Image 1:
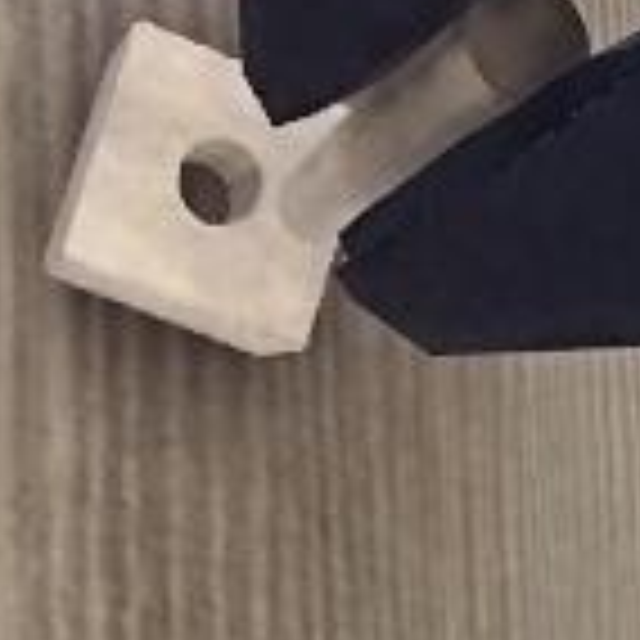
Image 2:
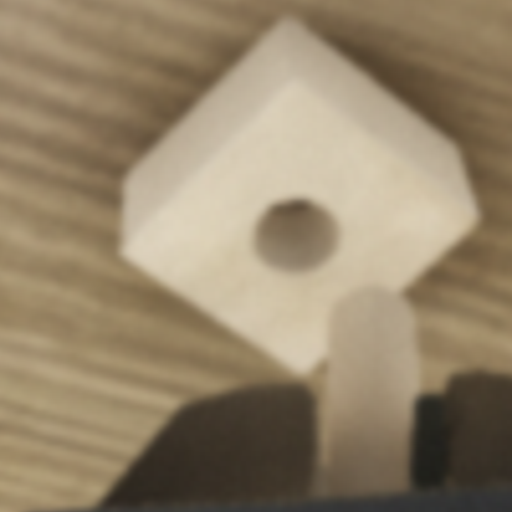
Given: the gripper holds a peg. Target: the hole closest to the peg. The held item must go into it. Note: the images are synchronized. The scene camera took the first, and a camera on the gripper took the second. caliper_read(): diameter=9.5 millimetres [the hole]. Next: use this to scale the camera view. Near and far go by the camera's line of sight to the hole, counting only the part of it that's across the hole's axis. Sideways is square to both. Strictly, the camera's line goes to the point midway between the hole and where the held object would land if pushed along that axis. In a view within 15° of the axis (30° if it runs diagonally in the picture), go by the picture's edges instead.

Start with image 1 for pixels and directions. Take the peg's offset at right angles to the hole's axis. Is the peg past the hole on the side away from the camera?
Yes

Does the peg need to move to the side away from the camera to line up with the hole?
No

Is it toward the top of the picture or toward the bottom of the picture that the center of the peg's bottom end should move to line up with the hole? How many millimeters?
Up, 7 mm

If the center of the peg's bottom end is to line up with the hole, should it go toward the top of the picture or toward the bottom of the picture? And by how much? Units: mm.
Up, 7 mm
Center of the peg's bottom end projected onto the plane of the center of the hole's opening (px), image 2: (354, 220)
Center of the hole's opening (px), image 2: (296, 238)
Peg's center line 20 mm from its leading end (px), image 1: (387, 148)
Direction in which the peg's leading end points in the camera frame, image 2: [0.01, -0.40, 0.92]
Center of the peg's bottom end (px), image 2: (371, 317)
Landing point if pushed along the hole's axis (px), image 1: (261, 228)
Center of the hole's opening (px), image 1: (221, 181)

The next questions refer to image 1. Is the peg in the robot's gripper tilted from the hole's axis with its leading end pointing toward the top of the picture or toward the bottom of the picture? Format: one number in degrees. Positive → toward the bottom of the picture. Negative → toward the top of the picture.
5.1

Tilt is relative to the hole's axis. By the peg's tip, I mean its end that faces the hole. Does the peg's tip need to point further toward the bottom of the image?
No
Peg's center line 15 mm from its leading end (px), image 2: (373, 408)
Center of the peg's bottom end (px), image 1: (317, 203)
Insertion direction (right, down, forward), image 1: [-0.24, 0.05, 0.97]
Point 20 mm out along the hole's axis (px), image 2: (308, 342)
